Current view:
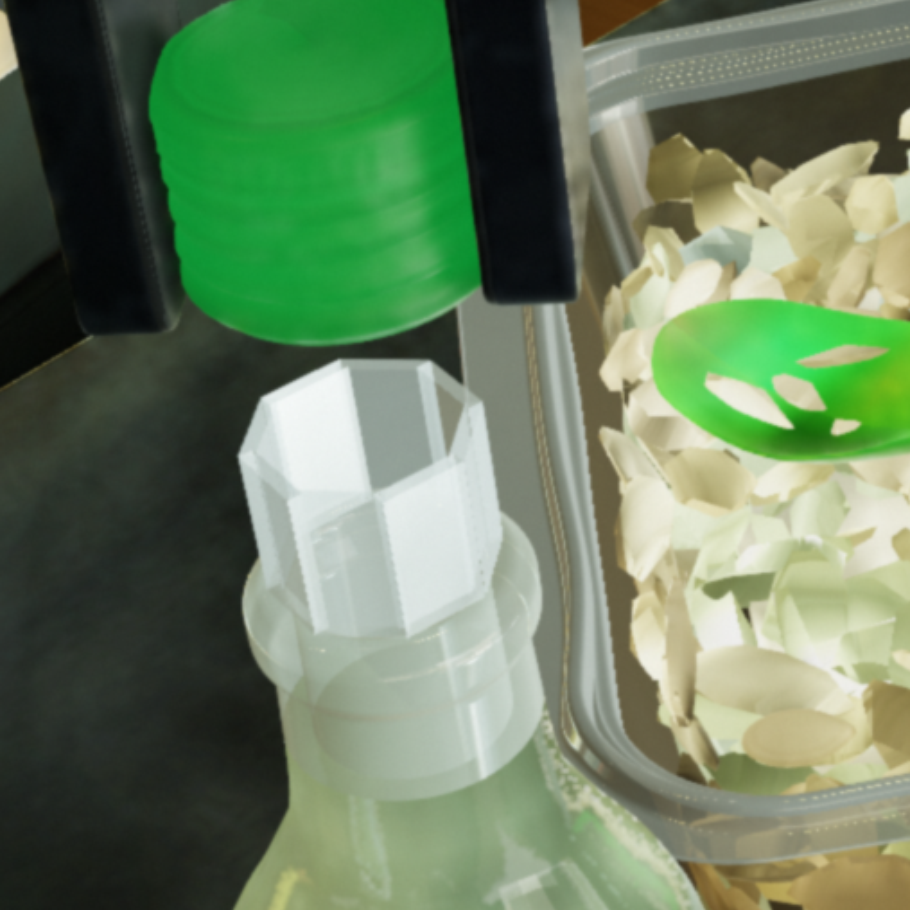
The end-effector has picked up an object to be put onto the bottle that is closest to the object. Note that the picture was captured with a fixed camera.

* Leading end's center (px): (351, 261)
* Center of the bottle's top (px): (360, 428)
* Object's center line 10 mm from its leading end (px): (329, 145)
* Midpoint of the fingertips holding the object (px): (342, 240)
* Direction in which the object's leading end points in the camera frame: [0.15, 0.79, 0.60]
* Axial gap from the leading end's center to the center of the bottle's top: 23 mm
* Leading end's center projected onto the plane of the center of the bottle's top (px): (394, 500)
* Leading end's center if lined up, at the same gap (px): (316, 194)
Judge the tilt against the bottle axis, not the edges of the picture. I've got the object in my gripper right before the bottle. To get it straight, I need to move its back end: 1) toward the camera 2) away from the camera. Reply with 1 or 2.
1
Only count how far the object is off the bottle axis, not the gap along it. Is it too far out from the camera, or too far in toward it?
Too far in toward the camera, 10 mm.
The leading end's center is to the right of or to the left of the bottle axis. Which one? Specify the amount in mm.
2 mm right
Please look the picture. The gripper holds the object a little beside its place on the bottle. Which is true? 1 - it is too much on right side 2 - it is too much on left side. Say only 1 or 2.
1
